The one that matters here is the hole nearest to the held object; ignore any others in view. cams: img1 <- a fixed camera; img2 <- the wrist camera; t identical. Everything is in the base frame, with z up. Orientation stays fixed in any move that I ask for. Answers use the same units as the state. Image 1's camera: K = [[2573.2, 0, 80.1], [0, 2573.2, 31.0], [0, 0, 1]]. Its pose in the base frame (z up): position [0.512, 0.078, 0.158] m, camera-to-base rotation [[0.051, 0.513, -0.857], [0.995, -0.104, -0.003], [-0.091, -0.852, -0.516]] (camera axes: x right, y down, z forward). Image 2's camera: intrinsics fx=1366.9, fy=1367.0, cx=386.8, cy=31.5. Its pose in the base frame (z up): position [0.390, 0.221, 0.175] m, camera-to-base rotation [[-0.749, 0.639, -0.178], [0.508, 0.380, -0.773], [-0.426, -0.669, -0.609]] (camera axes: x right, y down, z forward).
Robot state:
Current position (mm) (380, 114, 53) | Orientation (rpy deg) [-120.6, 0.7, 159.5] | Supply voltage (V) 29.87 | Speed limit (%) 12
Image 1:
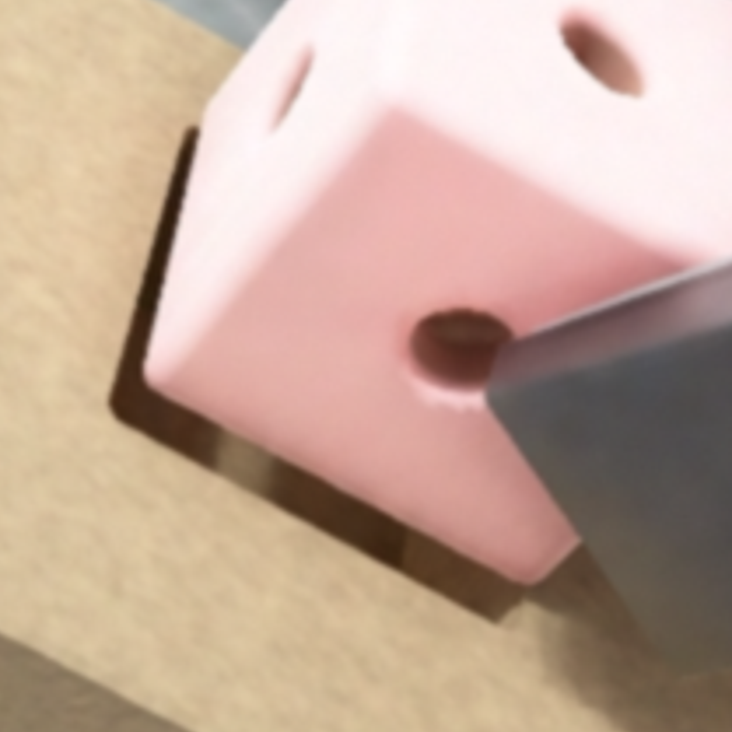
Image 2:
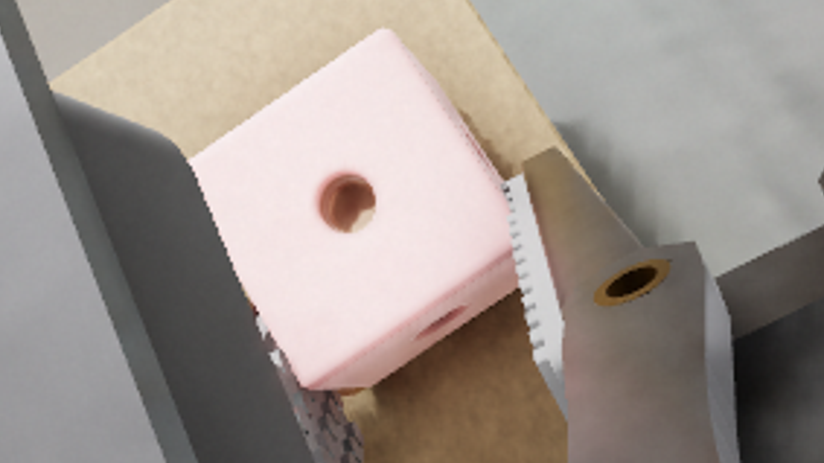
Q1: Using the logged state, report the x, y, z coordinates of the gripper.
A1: (380, 114, 53)
